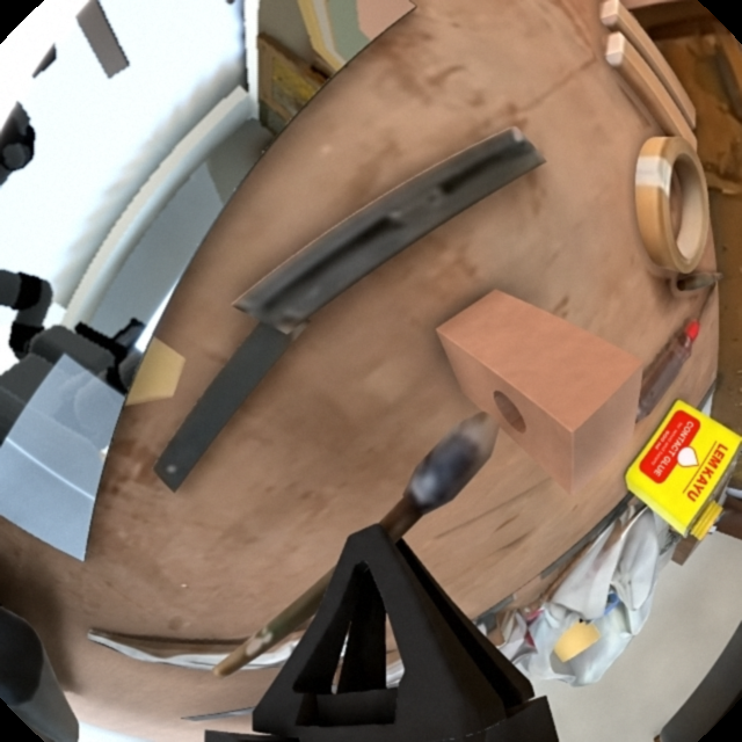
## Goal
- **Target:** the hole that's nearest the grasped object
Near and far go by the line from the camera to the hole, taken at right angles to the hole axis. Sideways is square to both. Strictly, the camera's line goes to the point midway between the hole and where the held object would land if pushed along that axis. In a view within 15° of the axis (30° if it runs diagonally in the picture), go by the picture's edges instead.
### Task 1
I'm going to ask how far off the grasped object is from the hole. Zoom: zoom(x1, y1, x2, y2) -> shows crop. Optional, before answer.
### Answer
zoom(270, 300, 550, 580)
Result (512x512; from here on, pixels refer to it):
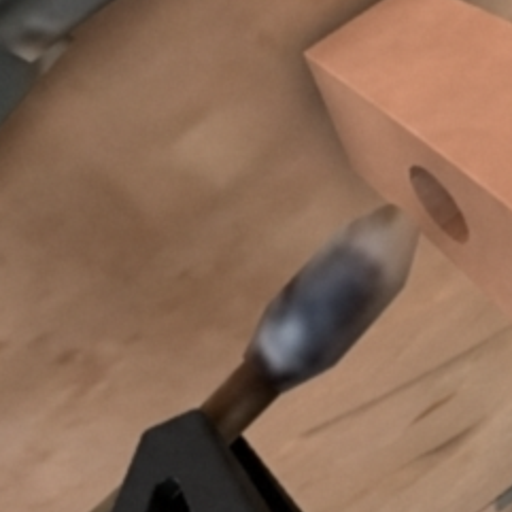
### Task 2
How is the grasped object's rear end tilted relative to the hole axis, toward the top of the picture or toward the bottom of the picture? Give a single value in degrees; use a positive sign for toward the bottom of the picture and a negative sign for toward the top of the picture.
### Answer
13
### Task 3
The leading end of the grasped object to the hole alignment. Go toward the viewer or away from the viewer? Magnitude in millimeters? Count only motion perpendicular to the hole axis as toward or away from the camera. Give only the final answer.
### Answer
2.4 mm away
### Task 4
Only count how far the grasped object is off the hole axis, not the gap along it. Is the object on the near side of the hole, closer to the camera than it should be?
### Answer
Yes
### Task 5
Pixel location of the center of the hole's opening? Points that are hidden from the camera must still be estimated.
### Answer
x=438, y=204
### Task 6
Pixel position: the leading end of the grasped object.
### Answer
x=404, y=217
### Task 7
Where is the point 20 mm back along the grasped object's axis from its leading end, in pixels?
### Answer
x=338, y=294
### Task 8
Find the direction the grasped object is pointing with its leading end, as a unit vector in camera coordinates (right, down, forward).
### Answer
[0.69, -0.72, 0.12]
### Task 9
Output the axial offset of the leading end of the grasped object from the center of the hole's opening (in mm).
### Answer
8.1
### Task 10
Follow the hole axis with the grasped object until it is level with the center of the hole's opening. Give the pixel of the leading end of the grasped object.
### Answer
x=435, y=194
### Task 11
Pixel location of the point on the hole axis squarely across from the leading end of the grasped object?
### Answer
x=408, y=228
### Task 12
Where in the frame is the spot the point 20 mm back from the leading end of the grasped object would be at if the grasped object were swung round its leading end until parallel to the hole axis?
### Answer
x=322, y=276
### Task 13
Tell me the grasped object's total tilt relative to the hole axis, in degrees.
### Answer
13
